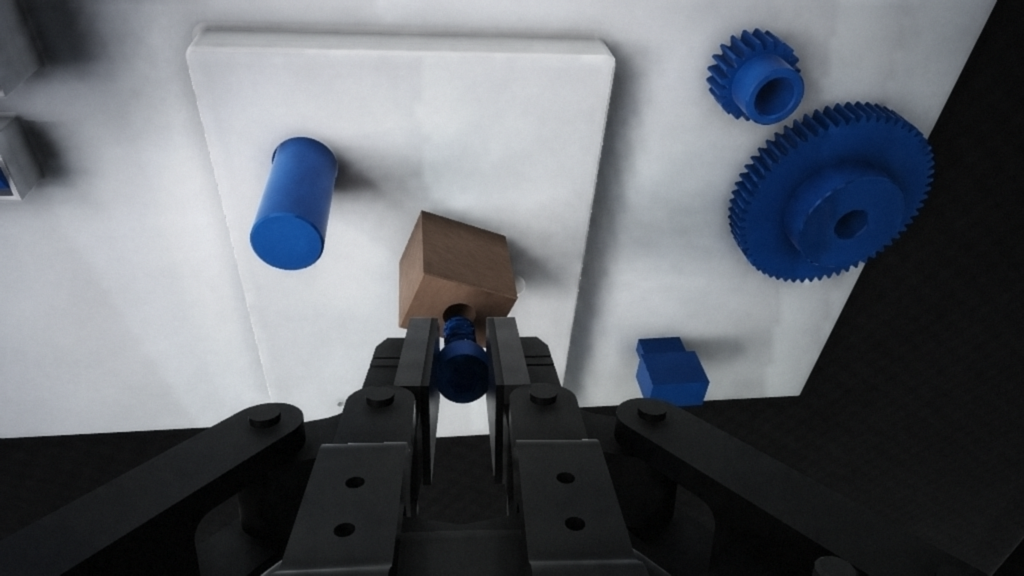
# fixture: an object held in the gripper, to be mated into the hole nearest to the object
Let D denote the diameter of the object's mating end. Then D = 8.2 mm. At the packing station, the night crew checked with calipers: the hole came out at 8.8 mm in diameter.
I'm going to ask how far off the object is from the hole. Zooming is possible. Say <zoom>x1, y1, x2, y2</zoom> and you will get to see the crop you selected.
<zoom>360, 270, 550, 460</zoom>
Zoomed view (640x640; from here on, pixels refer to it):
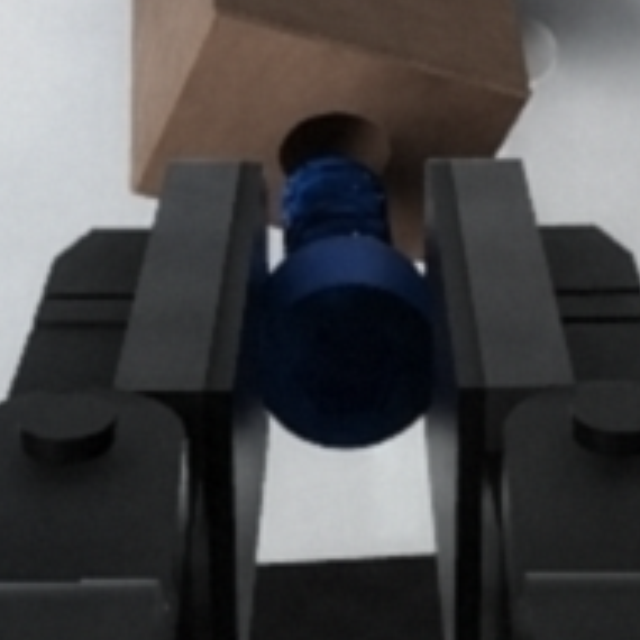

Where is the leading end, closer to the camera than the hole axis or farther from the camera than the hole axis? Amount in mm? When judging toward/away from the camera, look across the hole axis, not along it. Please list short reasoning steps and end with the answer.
Leading end at (334, 201), hole at (334, 154)
Gap along the axis ≈ 3.8 mm
Pushed straight in, it lands at (331, 170)
Its miss has a component of 15.1 px farther from the camera
Scale that way ≈ 9.27 px/mm
Offset = 15.1 / 9.27 = 1.6 mm
Answer: Farther, 1.6 mm

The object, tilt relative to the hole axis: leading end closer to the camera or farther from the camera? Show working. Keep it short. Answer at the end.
Leading end at (334, 201)
20 mm back along its center line: (344, 314)
If it were straight, that would be at (350, 389)
The difference has a component of 63.6 px closer to the camera
At about 9.63 px/mm, that's 63.6 / 9.63 = 6.6 mm
Its back end leans asin(6.6 / 20) = 19° that way, so its leading end points farther from the camera
Answer: Farther
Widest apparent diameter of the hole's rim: 112 px
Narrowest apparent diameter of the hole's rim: 82 px
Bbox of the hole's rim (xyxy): [278, 112, 389, 195]
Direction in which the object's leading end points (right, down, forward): [-0.11, -0.34, 0.93]
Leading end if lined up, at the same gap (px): (336, 186)
